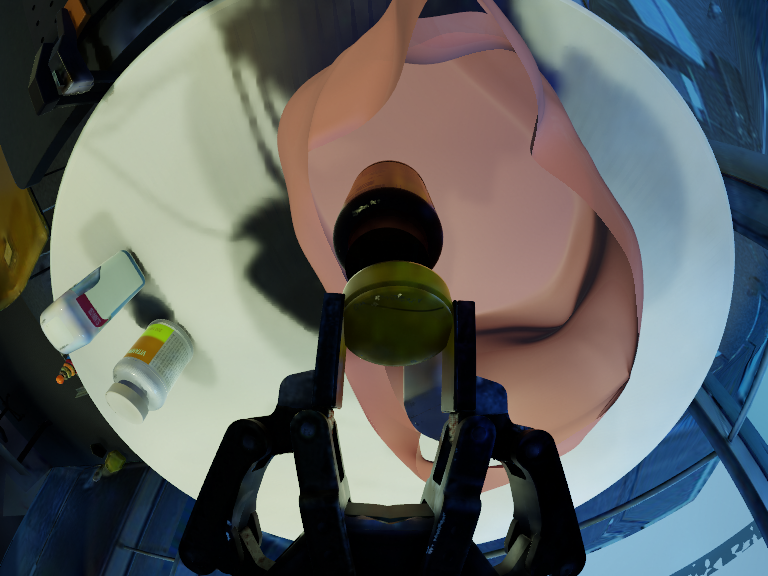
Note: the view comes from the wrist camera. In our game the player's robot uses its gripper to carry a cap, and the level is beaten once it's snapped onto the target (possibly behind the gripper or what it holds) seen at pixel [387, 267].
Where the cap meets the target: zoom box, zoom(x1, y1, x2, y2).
zoom(290, 210, 500, 420)
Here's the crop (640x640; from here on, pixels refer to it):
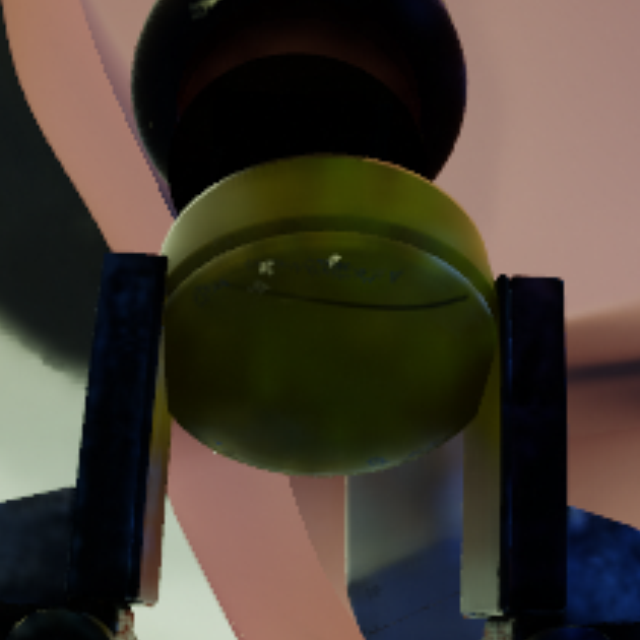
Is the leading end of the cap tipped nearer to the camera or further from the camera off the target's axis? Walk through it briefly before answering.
If it were straight, the cap would be seen about 33° from end-on
It's seen about 44° from end-on
Its rear end leans 44 - 33 = 11° further from the camera, so its leading end points nearer to the camera
So: Nearer
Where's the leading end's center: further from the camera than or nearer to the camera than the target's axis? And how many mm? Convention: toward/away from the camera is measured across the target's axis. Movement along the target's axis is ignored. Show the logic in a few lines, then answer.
Leading end at [323, 287], target at [296, 175]
Gap along the axis ≈ 7.8 mm
Pushed straight on, it lands at [323, 254]
Its miss has a component of 78.2 px further from the camera
Scale that way ≈ 7.06 px/mm
Offset = 78.2 / 7.06 = 11.1 mm
So: Further, 11.1 mm
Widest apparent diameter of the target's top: 260 px
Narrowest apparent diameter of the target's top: 232 px
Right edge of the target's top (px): [427, 176]
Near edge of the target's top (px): [295, 51]
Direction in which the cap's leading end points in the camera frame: [0.01, -0.66, 0.75]
